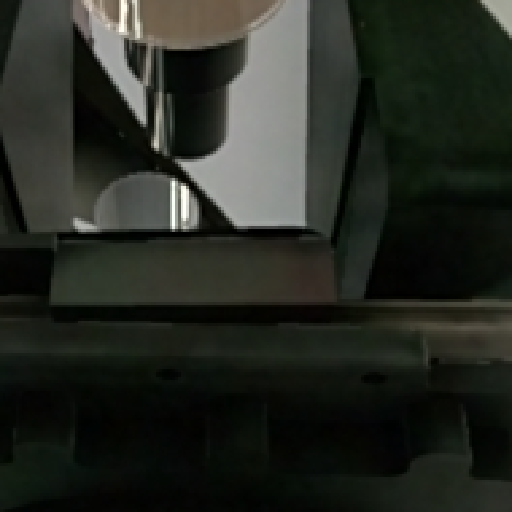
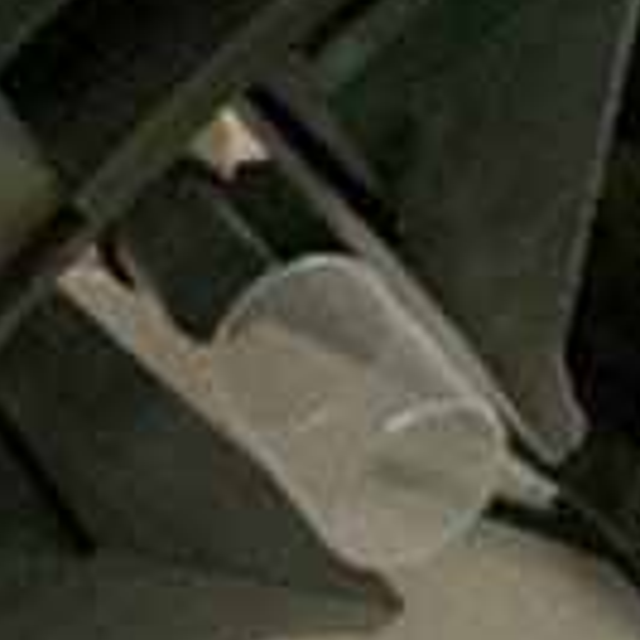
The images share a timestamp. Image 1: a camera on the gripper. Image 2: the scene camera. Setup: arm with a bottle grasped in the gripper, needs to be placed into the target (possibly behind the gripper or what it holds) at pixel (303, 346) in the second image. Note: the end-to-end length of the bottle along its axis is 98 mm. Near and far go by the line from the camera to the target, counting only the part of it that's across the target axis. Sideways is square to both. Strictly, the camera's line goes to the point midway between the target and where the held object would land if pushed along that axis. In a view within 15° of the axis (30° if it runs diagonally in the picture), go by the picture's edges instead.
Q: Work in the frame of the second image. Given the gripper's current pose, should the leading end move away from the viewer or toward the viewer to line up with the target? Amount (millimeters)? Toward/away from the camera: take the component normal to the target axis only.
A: 8 mm toward

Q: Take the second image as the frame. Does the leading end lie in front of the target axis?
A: no

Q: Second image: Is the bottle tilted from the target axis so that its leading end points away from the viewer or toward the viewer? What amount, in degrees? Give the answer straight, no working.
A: 1° away

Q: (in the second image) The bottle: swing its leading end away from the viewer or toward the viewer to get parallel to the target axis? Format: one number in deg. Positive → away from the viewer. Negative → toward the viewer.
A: -1

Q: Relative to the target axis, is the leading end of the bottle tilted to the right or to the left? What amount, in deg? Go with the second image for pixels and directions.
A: 1° right

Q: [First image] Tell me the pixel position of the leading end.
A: (187, 133)

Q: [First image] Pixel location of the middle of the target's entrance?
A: (146, 212)

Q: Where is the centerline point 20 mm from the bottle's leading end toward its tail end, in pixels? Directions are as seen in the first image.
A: (186, 57)

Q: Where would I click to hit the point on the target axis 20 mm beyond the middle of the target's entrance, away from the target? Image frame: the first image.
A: (143, 150)

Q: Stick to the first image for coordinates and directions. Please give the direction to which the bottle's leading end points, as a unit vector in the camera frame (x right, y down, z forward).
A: [0.07, 0.70, 0.71]

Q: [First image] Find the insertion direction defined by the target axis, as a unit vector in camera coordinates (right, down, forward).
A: [0.06, 0.69, 0.72]

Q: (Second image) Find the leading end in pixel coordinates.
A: (224, 297)

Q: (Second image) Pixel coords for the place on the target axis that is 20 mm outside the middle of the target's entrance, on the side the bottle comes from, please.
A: (233, 261)

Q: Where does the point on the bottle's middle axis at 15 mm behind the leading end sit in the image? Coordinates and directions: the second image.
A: (182, 244)

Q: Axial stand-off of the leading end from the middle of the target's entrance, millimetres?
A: 25 mm

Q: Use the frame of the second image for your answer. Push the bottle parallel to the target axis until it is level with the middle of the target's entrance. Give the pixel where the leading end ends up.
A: (308, 405)

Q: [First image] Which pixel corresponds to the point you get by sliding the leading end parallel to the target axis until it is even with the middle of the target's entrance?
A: (187, 215)
